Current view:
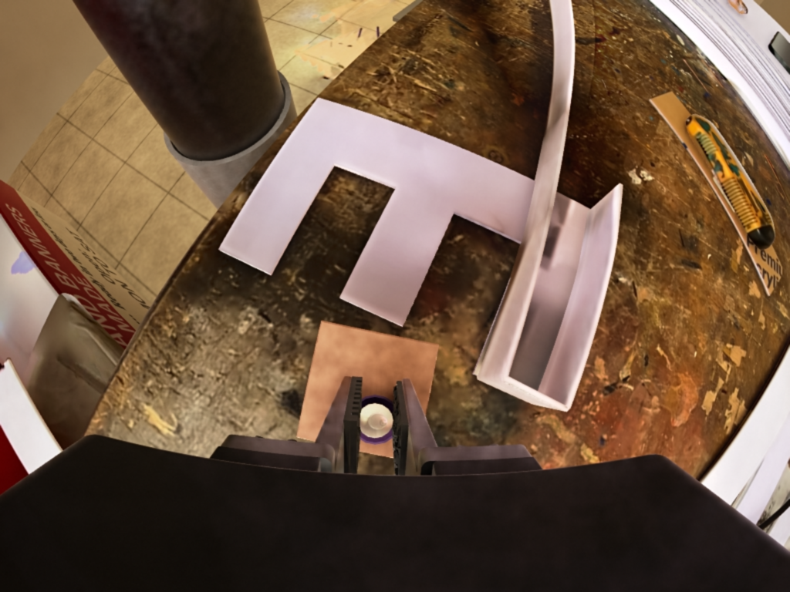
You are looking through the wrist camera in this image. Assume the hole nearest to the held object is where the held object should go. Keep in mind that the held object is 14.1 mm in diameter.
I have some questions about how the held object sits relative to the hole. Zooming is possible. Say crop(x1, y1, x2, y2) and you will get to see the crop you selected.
crop(330, 380, 430, 480)
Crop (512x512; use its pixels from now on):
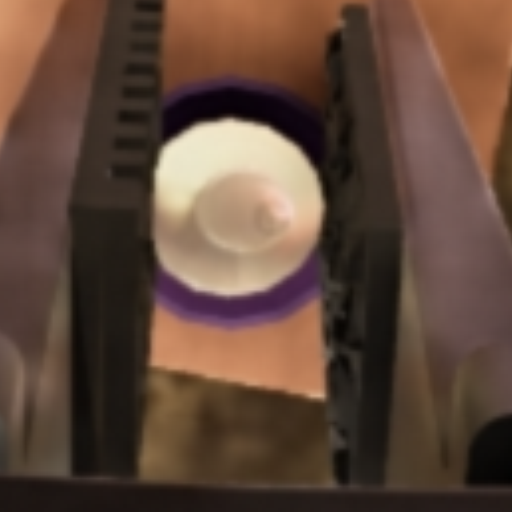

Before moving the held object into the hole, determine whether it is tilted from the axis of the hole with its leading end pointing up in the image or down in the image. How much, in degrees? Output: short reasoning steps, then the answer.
Leading end at (229, 207)
50 mm back along its center line: (249, 213)
If it were straight, that would be at (223, 296)
The difference has a component of 83.0 px up in the image
At about 17.72 px/mm, that's 83.0 / 17.72 = 4.7 mm
Its tail end leans asin(4.7 / 50) = 5° that way, so its leading end points down in the image
=> Down, 5°

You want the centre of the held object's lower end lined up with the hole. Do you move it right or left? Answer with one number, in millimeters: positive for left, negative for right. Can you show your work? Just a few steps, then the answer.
Leading end at (229, 207), hole at (231, 203)
Gap along the axis ≈ 3.1 mm
Pushed straight in, it lands at (230, 203)
Its miss has a component of 1.7 px left
Scale that way ≈ 12.37 px/mm
Offset = 1.7 / 12.37 = 0.1 mm
=> -0.1

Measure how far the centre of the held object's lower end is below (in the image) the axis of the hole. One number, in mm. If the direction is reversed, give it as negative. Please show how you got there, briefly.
Leading end at (229, 207), hole at (231, 203)
Gap along the axis ≈ 3.1 mm
Pushed straight in, it lands at (230, 203)
Its miss has a component of 0.4 px down in the image
Scale that way ≈ 12.01 px/mm
Offset = 0.4 / 12.01 = 0.0 mm
=> 0.0

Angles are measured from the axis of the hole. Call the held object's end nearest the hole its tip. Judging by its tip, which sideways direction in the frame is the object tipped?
Left

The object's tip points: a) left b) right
a

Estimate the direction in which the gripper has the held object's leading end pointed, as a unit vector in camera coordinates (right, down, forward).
[-0.07, 0.31, 0.95]
